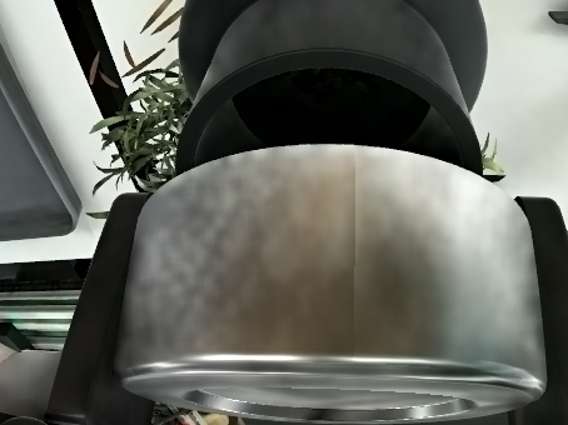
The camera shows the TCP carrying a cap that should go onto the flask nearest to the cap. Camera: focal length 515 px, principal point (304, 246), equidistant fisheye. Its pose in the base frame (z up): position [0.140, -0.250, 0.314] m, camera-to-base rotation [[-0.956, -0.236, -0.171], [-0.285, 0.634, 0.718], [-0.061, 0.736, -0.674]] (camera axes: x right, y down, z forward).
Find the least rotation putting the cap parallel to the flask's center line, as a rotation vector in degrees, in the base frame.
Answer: [18, 6, 0]
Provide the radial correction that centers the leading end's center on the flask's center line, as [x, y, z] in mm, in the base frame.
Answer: [2.0, -2.6, 0.0]
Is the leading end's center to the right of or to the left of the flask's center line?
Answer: Right
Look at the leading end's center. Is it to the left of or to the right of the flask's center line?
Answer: Right
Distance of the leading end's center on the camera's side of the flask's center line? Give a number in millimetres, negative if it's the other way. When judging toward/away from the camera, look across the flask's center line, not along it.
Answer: -3.0
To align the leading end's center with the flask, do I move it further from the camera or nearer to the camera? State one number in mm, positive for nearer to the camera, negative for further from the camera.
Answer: 3.0
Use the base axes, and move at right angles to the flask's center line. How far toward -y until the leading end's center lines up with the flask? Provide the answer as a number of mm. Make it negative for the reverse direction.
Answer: 2.6
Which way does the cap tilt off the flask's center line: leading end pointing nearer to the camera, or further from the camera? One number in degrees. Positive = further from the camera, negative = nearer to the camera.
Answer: -19
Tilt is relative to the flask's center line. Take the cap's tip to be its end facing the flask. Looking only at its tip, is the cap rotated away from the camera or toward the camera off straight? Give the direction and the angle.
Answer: Toward the camera, 19°
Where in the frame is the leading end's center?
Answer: (333, 254)
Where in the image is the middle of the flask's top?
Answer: (328, 191)
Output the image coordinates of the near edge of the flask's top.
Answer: (331, 47)
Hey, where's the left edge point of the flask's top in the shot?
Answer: (175, 187)
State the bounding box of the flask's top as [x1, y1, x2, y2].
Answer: [174, 50, 485, 287]
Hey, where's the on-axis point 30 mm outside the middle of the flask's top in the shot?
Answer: (320, 358)
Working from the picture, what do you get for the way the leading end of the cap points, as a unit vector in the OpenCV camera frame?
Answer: [0.05, -0.91, 0.40]
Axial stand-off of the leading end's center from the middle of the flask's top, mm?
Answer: 10.5 mm
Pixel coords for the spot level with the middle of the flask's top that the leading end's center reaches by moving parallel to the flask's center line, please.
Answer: (334, 205)
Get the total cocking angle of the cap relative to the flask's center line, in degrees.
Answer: 19
